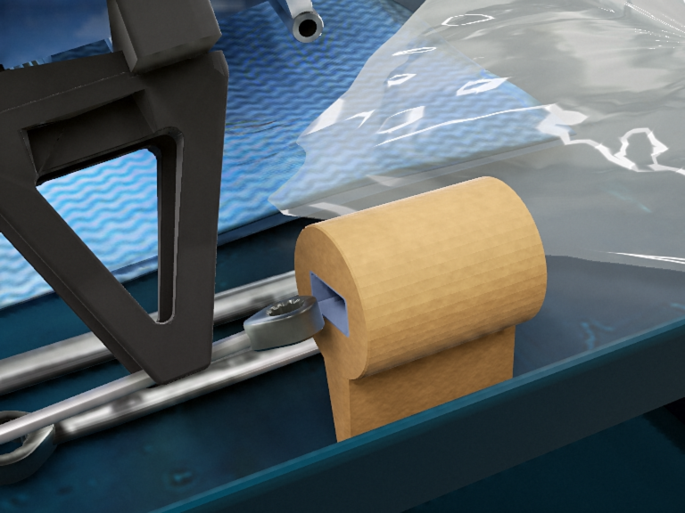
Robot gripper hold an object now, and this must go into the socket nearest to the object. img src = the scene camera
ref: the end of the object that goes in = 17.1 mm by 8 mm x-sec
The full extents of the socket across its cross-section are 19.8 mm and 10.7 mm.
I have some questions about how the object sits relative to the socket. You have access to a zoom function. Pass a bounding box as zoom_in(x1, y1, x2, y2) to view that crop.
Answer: zoom_in(170, 170, 380, 380)
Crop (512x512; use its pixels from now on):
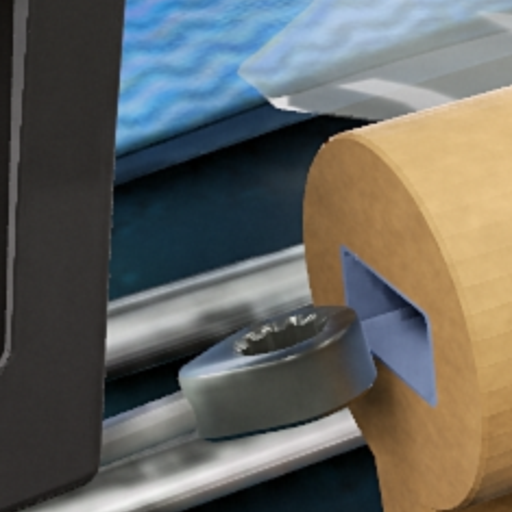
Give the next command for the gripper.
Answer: Tilt the object's back end 4° toward the top of the picture and 8° to the near side, pivoting on its leading end. Twist it 14° clockwise, as seen from its back end. Move the object 0.0021 m to the near side. Then guide it straight in.
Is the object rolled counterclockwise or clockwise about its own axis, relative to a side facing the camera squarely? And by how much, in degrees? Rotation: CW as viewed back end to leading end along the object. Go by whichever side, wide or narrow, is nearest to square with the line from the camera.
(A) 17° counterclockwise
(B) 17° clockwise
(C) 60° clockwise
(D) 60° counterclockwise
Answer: B
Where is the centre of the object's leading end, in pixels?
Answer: [364, 340]
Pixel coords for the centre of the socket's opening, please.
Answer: [387, 325]
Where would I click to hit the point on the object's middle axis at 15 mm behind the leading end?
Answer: [237, 389]
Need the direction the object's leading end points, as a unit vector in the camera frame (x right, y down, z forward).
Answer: [0.90, -0.35, 0.25]
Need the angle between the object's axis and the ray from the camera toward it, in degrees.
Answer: 77
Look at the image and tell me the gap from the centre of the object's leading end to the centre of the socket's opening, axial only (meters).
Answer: 0.0023
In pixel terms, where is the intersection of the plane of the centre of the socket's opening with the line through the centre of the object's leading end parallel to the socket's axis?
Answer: [383, 334]
